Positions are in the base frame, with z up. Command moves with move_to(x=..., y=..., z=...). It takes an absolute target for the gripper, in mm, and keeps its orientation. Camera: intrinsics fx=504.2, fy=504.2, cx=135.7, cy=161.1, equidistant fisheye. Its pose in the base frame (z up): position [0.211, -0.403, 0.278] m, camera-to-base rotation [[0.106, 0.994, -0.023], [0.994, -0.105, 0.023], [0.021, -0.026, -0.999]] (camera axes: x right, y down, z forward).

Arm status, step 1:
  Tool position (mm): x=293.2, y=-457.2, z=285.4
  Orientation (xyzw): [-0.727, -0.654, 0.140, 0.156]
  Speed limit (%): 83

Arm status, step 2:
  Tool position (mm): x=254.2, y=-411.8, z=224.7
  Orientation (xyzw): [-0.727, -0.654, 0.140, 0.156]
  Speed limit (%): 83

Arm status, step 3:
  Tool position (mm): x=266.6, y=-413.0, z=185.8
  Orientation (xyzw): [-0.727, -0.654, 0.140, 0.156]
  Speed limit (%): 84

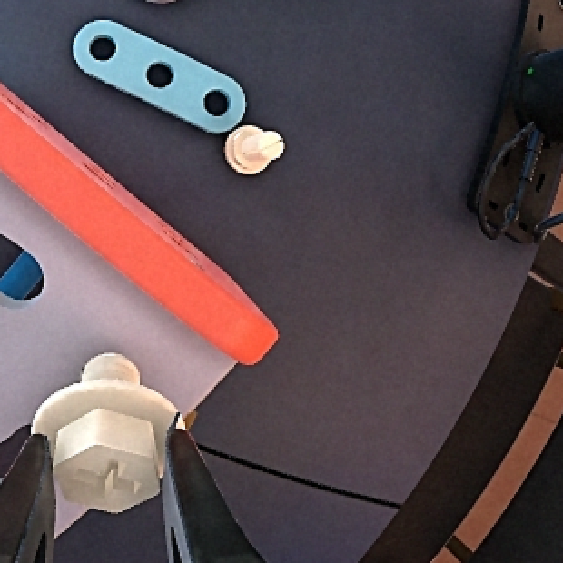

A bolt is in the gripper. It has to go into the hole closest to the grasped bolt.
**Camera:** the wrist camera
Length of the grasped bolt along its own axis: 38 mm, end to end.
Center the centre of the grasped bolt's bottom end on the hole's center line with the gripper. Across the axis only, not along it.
move_to(x=270.3, y=-413.7, z=185.8)
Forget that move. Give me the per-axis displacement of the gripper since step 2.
x=12.4, y=-1.2, z=-38.9
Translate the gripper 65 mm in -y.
move_to(x=266.6, y=-478.0, z=185.8)
